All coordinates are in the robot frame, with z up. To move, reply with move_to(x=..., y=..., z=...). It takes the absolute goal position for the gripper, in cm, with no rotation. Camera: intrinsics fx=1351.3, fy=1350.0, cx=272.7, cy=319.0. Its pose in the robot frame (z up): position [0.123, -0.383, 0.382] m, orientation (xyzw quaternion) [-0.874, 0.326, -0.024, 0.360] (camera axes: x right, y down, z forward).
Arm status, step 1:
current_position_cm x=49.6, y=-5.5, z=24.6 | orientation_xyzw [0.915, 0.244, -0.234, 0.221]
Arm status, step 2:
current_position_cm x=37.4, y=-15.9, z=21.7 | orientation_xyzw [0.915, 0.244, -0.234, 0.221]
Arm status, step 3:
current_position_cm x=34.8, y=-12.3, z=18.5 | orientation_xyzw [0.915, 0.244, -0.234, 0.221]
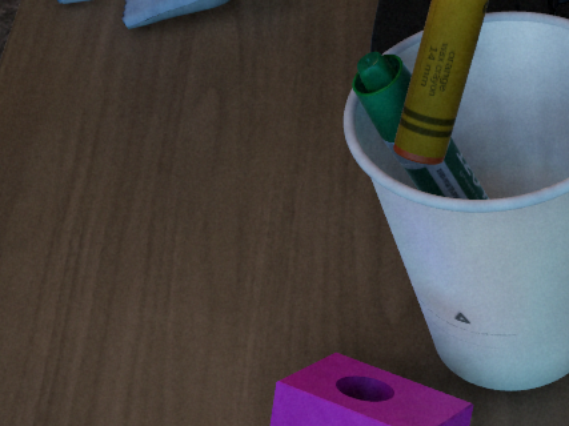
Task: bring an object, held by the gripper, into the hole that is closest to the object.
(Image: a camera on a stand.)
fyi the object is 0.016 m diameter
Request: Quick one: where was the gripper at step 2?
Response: x=37.4, y=-15.9, z=21.7
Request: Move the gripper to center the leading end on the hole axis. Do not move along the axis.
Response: move_to(x=34.6, y=-12.0, z=18.6)
